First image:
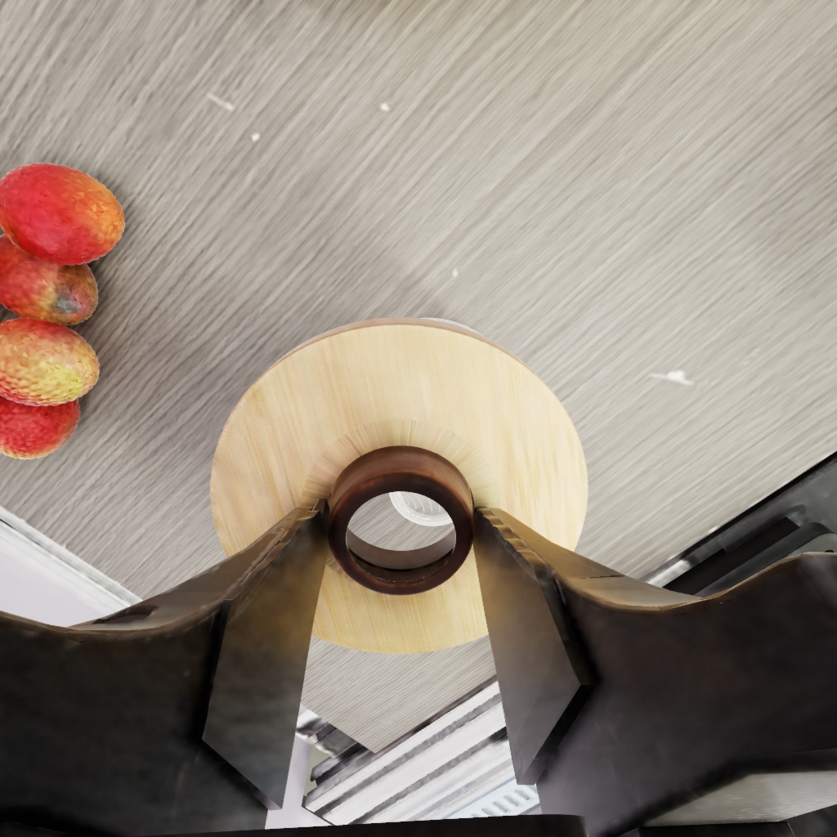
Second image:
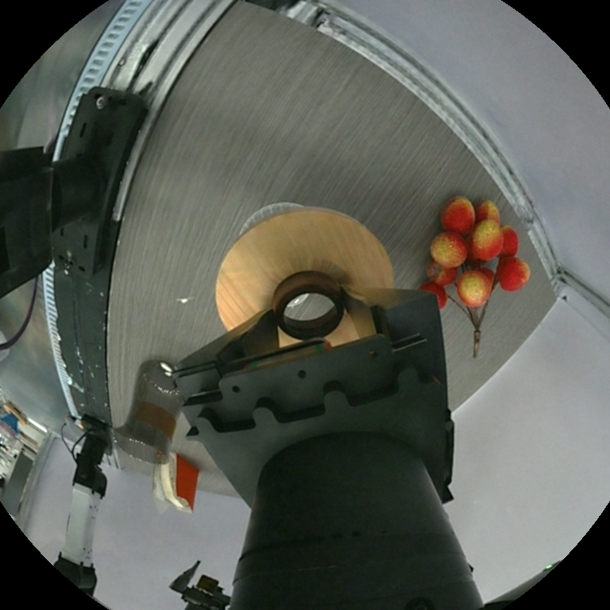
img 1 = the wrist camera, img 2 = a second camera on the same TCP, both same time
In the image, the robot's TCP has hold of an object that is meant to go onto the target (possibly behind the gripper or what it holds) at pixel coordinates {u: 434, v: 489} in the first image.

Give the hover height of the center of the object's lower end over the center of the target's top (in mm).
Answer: 9
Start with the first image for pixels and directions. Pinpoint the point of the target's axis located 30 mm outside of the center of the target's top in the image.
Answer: (439, 539)
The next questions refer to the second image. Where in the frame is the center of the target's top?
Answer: (287, 287)
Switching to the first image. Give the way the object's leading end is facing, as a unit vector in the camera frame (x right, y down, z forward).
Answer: [-0.03, -0.35, 0.94]
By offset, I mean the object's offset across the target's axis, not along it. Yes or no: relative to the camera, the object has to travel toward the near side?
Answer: No
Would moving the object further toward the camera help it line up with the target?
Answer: No
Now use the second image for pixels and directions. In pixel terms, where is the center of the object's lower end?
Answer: (305, 293)
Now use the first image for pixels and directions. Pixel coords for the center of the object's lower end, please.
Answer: (401, 493)
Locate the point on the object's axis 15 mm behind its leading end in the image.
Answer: (401, 517)
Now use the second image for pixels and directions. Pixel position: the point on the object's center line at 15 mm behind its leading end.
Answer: (308, 305)
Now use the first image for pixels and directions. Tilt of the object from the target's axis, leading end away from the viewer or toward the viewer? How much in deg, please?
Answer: 2° away
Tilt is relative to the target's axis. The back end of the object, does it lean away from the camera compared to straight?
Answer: No
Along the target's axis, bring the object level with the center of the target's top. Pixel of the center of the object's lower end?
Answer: (401, 480)
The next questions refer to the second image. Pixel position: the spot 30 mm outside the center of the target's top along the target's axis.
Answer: (289, 310)
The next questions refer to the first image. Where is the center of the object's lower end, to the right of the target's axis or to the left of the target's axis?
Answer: Left
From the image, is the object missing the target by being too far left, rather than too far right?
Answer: Yes
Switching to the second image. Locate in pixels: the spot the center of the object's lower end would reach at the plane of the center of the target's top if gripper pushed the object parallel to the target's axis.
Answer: (304, 287)
